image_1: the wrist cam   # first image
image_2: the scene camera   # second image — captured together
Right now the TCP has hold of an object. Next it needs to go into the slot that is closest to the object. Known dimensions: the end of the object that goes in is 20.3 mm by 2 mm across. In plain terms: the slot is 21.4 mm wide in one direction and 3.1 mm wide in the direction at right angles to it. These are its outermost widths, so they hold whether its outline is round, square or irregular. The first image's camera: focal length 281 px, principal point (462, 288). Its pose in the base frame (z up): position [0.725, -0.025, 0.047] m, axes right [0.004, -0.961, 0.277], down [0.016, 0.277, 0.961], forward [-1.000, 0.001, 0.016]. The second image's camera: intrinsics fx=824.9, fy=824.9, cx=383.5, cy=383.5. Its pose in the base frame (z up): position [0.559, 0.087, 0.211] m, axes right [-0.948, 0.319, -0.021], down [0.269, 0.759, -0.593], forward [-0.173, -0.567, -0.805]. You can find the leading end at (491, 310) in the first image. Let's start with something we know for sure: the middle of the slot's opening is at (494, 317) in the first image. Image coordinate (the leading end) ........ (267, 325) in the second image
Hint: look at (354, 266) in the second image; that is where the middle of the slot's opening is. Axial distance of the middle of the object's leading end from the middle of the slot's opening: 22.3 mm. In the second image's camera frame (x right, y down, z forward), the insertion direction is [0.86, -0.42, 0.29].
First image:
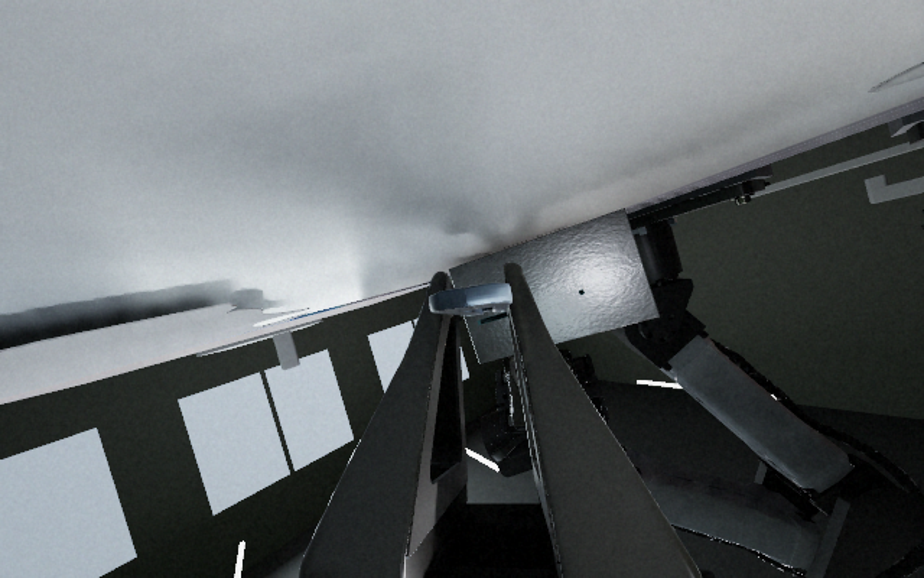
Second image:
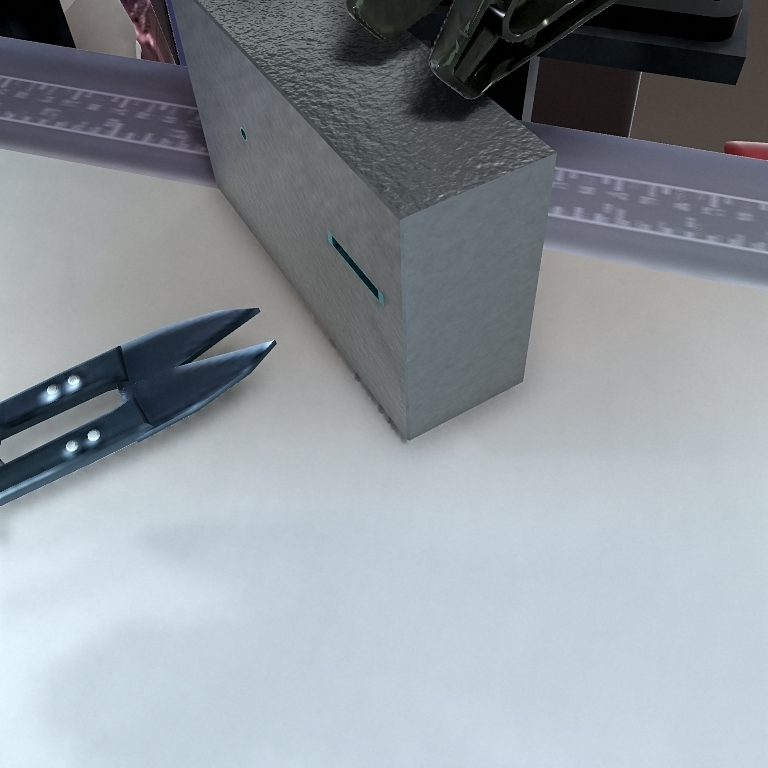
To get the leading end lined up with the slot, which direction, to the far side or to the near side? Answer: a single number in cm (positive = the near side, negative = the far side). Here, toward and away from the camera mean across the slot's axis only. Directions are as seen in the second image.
+0.77
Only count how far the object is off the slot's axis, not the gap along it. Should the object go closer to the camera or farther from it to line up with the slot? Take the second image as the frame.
Closer
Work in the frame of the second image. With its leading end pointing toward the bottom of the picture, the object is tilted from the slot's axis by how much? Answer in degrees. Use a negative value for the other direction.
-2
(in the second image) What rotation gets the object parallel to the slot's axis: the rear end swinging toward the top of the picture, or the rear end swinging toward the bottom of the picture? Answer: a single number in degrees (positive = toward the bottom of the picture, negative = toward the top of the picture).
-2
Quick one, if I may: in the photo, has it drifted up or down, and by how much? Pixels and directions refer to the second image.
Down, 4.2 mm
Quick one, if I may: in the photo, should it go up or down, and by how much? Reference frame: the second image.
Up, 4.2 mm
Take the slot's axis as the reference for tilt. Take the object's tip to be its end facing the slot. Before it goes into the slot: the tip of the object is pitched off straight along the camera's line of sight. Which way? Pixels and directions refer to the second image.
Toward the lens
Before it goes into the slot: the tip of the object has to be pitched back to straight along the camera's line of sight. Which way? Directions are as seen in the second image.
Away from the lens
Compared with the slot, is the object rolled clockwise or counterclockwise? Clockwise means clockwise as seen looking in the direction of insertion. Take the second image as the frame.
Clockwise
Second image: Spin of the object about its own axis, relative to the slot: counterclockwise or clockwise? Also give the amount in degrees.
Clockwise, 9°
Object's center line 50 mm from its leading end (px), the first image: (485, 307)
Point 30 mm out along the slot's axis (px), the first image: (490, 326)
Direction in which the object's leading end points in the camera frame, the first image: [0.15, 0.10, 0.98]
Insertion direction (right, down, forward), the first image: [0.20, -0.07, 0.98]
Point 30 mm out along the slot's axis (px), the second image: (233, 319)
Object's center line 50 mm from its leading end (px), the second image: (64, 424)
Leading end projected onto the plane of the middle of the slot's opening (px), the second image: (352, 287)
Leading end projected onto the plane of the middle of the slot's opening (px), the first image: (494, 305)
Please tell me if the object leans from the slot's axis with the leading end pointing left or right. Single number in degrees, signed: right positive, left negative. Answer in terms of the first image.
-3
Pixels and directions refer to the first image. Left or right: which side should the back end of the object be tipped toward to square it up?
Left
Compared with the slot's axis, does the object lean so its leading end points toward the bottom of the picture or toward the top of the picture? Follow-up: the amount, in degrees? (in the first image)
Down, 10°
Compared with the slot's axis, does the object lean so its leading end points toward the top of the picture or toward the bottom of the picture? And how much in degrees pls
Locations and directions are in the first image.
Down, 10°
